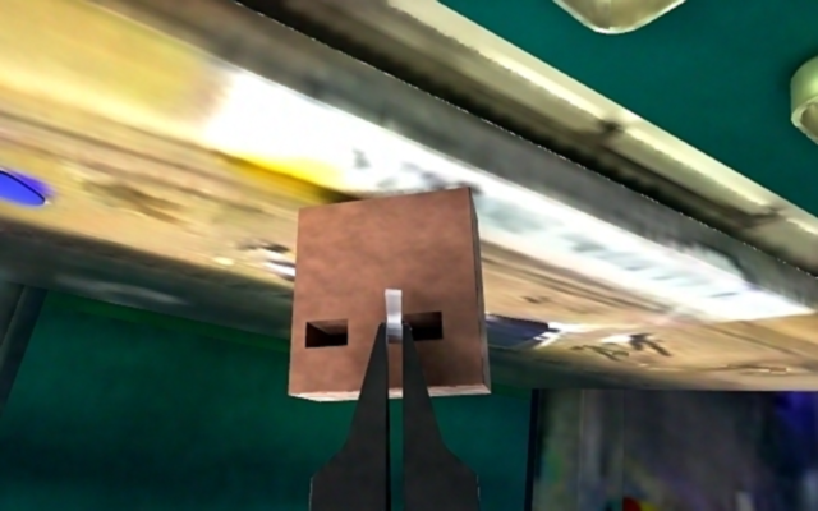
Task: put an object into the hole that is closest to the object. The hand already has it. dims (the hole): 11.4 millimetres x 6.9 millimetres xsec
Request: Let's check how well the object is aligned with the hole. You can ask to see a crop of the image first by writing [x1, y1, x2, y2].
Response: [290, 270, 470, 450]
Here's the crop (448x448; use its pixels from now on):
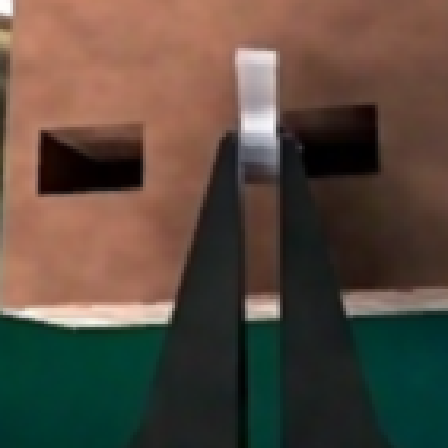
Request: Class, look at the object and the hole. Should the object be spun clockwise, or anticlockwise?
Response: anticlockwise
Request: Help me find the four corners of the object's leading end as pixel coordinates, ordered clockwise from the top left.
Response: [225, 157], [298, 161], [297, 187], [223, 182]
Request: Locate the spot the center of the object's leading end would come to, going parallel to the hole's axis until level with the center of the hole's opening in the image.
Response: [272, 180]
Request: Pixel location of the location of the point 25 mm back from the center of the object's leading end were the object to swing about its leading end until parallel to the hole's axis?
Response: [181, 110]
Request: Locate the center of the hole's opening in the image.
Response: [321, 141]
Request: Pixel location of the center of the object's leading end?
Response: [261, 172]
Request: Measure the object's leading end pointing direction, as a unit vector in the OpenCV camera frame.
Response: [-0.01, 0.43, 0.90]
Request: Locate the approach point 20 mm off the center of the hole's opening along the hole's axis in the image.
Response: [272, 91]
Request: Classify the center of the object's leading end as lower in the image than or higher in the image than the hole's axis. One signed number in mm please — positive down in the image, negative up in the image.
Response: 4
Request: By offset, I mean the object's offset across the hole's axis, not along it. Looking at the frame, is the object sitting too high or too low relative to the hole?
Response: Too low
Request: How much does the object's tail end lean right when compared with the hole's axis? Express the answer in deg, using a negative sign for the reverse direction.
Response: 13
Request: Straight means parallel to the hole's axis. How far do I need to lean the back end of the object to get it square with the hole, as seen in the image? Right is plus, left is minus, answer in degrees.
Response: -13°
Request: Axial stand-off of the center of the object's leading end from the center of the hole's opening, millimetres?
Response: 4 mm
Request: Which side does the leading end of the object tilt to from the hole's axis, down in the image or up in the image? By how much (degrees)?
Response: Down, 5 deg
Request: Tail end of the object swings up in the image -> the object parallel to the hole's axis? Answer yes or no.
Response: No
